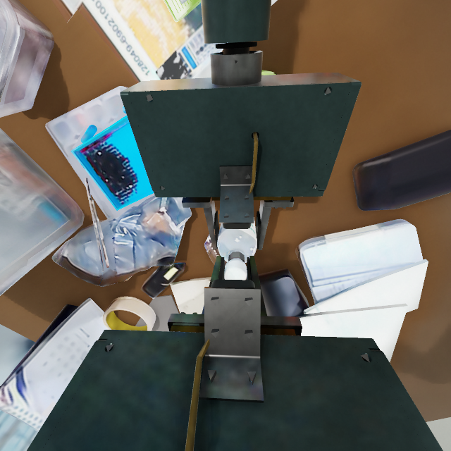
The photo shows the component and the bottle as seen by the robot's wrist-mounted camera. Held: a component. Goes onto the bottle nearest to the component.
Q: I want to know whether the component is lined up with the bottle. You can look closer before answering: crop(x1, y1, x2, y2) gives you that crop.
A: crop(190, 210, 290, 310)
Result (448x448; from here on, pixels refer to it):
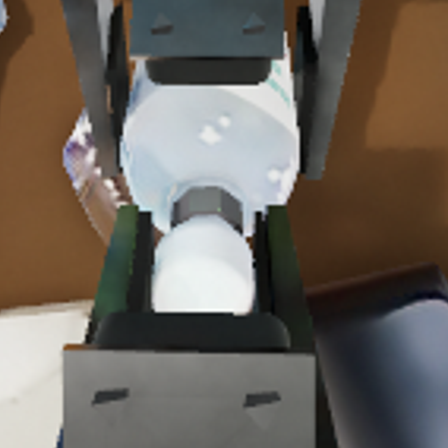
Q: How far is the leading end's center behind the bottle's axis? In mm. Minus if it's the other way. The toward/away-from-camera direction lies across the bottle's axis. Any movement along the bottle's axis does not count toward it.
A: 3.0
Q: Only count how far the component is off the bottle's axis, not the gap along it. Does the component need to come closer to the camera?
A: Yes.
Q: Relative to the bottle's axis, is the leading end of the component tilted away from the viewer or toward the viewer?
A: away
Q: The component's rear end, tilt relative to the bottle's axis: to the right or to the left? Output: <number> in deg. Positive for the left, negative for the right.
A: 0
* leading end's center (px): (203, 263)
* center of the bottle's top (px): (207, 240)
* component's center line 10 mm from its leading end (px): (202, 289)
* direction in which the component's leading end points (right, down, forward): [0.07, -0.35, 0.94]
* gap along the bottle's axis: 4.3 mm
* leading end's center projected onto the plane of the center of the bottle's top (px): (203, 251)
